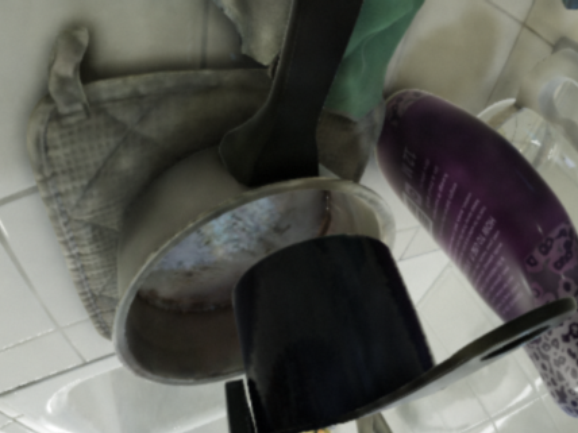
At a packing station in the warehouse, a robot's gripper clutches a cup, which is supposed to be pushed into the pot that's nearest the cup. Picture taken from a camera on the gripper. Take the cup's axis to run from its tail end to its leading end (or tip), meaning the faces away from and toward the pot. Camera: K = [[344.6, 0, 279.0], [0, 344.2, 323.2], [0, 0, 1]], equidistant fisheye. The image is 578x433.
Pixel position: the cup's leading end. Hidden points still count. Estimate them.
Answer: [311, 275]
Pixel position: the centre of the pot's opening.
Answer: [268, 307]
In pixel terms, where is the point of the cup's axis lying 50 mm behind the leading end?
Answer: [345, 389]
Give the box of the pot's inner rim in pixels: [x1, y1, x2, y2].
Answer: [124, 187, 388, 380]
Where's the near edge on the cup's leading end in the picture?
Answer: [296, 239]
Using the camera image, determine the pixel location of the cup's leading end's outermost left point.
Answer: [237, 299]
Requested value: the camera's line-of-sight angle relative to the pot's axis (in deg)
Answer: 62°
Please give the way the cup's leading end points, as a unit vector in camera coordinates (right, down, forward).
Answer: [-0.24, -0.93, 0.29]
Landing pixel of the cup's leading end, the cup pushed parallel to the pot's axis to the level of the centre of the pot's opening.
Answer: [295, 251]
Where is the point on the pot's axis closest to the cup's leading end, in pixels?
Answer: [280, 329]
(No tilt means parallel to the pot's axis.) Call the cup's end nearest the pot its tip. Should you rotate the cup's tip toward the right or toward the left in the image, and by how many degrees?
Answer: Toward the left, 14°
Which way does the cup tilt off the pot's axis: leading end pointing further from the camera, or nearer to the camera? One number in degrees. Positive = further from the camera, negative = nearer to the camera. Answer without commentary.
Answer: -6
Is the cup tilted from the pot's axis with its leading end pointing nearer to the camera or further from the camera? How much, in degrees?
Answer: Nearer, 6°
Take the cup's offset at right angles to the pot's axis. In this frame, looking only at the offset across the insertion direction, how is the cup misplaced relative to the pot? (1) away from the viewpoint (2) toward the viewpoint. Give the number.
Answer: 2
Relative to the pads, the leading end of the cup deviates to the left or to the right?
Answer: Left
